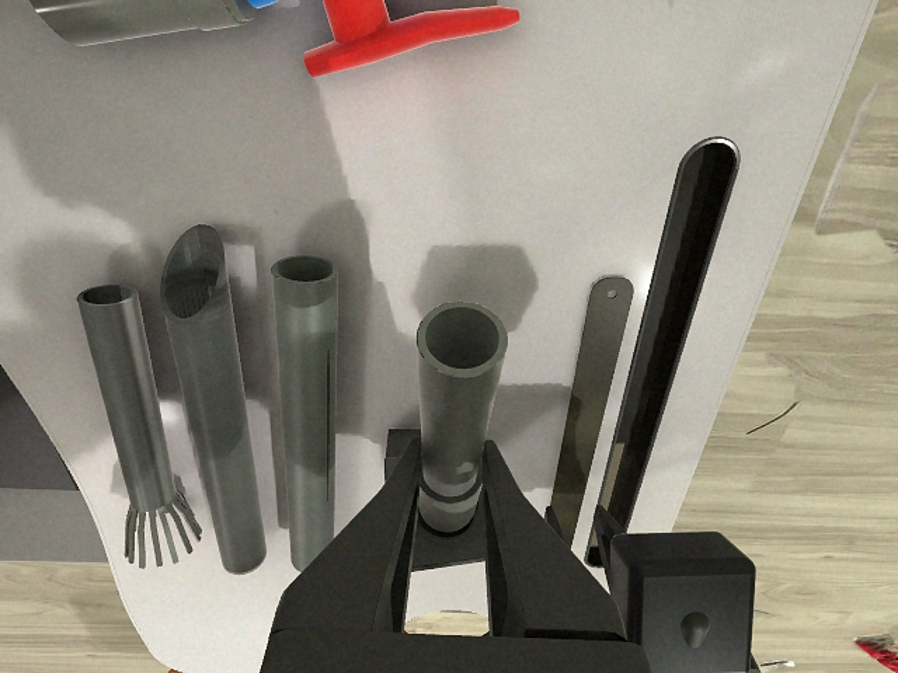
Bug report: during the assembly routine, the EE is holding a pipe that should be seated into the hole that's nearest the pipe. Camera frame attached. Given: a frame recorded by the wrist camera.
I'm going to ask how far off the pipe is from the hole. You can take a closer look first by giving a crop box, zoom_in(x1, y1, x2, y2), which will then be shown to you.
zoom_in(370, 400, 540, 570)
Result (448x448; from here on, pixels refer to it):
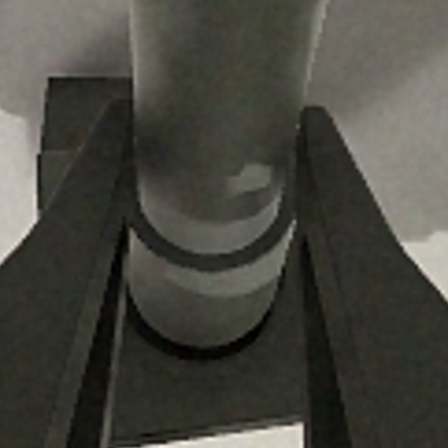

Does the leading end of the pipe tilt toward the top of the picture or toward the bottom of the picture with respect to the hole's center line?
Down

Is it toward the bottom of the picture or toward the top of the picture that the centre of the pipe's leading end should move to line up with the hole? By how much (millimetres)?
Up, 0.3 mm

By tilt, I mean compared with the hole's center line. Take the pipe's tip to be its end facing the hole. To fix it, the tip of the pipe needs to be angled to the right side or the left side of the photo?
It needs to be angled to the left side.

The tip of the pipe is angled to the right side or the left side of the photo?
It is angled to the right side.
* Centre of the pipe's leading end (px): (202, 268)
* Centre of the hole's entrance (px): (199, 269)
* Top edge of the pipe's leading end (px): (202, 194)
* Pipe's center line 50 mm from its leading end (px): (211, 175)
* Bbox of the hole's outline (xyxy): [113, 184, 284, 361]
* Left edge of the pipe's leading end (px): (127, 268)
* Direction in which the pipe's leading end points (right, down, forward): [-0.03, 0.55, 0.83]

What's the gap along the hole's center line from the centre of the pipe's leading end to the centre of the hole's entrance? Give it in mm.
Unclear from nearly end-on: roughly 0 to 9 mm. A side view would help.
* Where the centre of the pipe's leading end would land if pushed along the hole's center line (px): (200, 271)
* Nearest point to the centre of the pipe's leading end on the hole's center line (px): (201, 266)
